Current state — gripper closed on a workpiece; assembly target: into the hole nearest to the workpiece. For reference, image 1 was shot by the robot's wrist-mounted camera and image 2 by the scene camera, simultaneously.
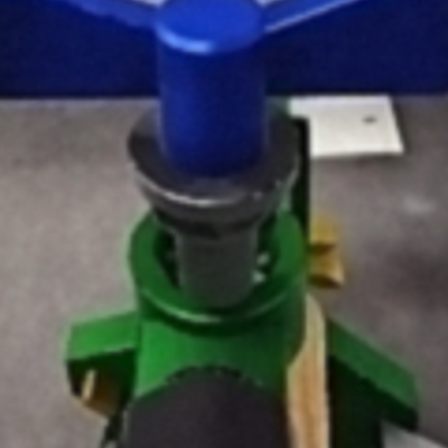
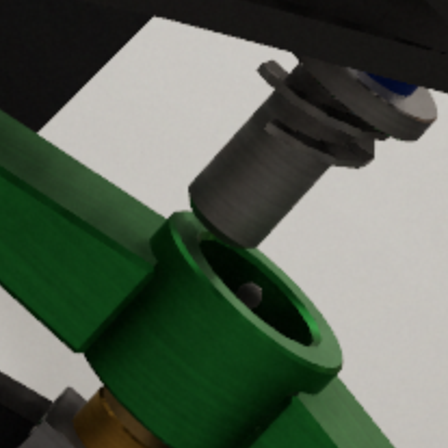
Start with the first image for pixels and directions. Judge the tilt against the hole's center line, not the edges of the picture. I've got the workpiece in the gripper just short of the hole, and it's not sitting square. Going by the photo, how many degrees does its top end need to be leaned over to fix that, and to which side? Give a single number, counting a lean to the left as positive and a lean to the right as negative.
2°
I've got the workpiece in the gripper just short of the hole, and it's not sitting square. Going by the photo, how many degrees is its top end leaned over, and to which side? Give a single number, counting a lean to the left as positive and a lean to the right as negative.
-2°
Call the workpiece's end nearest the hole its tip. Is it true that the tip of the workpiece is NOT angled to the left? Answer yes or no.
no
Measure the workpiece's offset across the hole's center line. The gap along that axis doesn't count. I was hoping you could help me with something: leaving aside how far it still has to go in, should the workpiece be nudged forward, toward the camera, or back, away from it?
back
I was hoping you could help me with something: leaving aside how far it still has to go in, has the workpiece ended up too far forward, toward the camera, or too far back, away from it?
forward
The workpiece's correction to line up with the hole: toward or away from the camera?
Away
